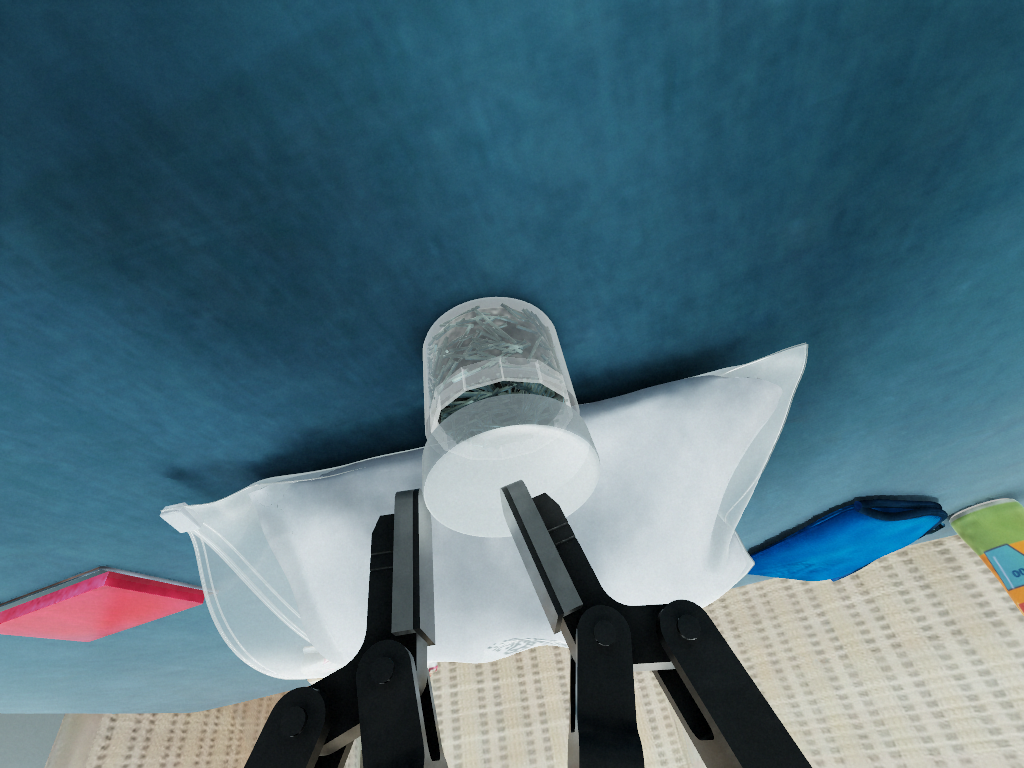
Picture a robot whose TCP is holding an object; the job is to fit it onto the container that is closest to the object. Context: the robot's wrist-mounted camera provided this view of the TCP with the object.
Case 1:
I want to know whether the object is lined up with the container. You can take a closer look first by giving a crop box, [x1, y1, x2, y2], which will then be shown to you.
[360, 310, 600, 550]
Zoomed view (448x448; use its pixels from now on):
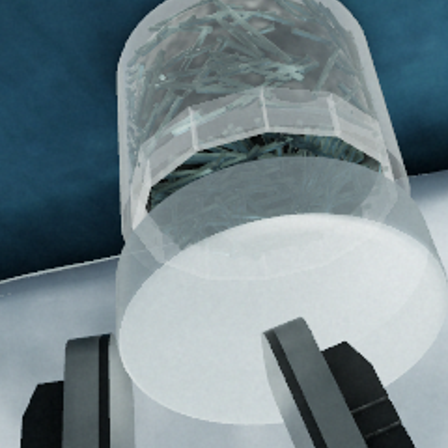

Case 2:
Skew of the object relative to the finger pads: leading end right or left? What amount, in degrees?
0°

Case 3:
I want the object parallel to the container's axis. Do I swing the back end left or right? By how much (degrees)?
Left, 2°

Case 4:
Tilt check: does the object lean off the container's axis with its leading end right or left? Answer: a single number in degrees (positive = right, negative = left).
-2

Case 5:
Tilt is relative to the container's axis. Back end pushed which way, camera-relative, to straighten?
Away from the camera.

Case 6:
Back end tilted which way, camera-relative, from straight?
Toward the camera.

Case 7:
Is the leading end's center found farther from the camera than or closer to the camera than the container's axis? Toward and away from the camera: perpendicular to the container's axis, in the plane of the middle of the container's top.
Farther

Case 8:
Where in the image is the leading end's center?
(276, 275)

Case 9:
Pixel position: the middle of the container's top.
(267, 212)

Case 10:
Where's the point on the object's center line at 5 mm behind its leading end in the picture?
(280, 297)

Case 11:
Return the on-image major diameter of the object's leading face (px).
316 px

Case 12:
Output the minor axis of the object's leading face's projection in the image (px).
207 px

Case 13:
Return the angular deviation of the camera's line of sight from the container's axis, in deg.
56°

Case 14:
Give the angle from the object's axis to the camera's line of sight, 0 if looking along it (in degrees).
50°

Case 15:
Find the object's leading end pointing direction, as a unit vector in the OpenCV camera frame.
[-0.16, -0.64, 0.75]

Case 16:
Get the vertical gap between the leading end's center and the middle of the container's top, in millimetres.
11.8 mm

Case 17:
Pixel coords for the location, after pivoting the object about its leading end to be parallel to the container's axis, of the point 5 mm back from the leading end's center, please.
(280, 301)

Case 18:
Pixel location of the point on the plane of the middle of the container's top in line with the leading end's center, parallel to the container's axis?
(266, 218)
